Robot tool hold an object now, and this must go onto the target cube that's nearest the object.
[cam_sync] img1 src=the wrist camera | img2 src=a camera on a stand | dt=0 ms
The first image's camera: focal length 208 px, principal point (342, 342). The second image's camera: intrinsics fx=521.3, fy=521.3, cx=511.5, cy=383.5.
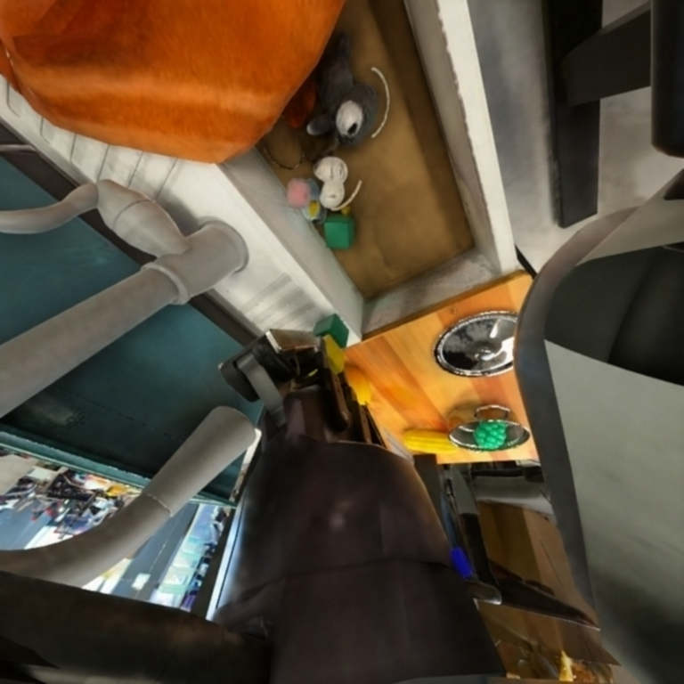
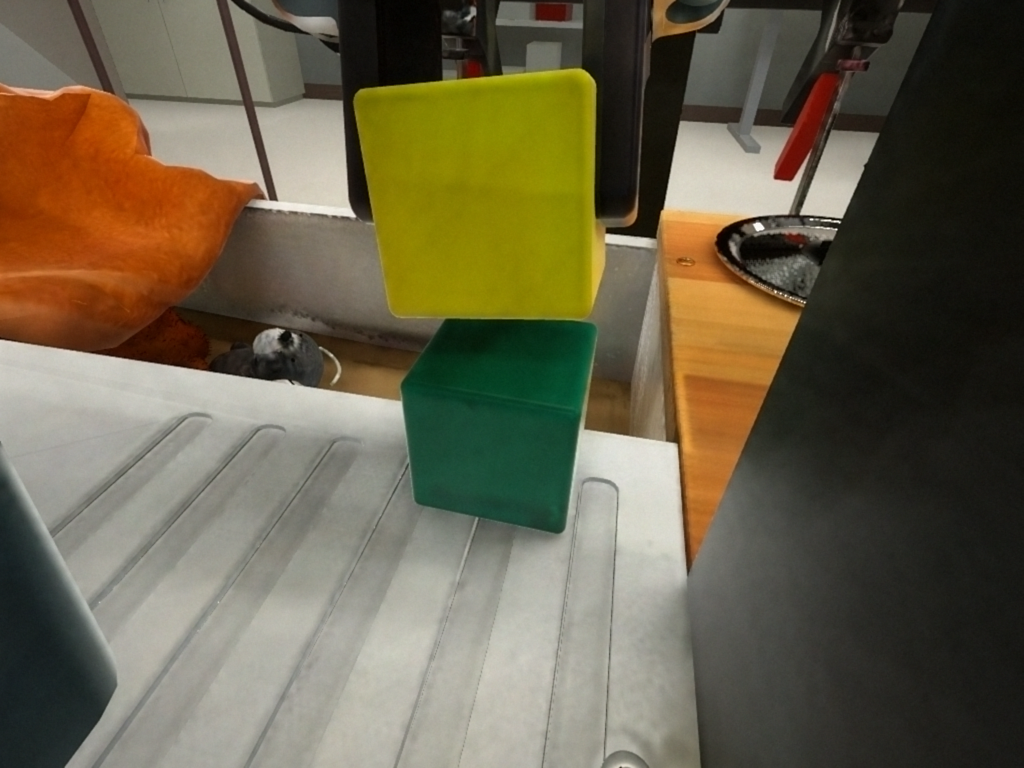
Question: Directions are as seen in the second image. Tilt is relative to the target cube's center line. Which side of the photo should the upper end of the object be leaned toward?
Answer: The right.
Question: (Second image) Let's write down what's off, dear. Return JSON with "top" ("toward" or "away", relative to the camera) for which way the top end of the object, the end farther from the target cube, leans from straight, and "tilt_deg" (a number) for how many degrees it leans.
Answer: {"top": "away", "tilt_deg": 12}
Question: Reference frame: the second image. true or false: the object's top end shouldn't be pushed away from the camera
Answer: true
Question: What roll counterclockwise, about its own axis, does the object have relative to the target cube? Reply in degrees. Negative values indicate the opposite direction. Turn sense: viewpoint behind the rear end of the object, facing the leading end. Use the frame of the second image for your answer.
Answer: 1
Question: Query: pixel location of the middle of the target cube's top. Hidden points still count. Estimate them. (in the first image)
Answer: (327, 343)
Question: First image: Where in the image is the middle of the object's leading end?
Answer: (325, 350)
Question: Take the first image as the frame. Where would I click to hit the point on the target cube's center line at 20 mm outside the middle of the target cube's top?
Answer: (323, 357)
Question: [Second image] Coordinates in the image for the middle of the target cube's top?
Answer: (508, 348)
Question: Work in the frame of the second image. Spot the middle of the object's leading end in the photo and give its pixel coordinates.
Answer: (508, 292)
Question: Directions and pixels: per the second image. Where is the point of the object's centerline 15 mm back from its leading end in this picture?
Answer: (502, 195)
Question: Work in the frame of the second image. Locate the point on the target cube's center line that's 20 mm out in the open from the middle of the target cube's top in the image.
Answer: (511, 237)
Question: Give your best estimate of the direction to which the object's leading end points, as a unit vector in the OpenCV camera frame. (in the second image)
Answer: [0.06, 0.90, 0.42]
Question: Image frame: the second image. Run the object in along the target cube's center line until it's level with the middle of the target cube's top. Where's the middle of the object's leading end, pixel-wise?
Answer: (507, 348)
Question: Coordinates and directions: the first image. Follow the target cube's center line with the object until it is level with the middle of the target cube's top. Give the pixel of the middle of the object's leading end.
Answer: (327, 343)
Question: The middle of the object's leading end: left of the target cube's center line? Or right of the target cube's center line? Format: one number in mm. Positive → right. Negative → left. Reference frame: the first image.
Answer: -0.1
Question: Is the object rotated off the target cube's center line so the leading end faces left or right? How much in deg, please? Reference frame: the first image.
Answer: 1° left
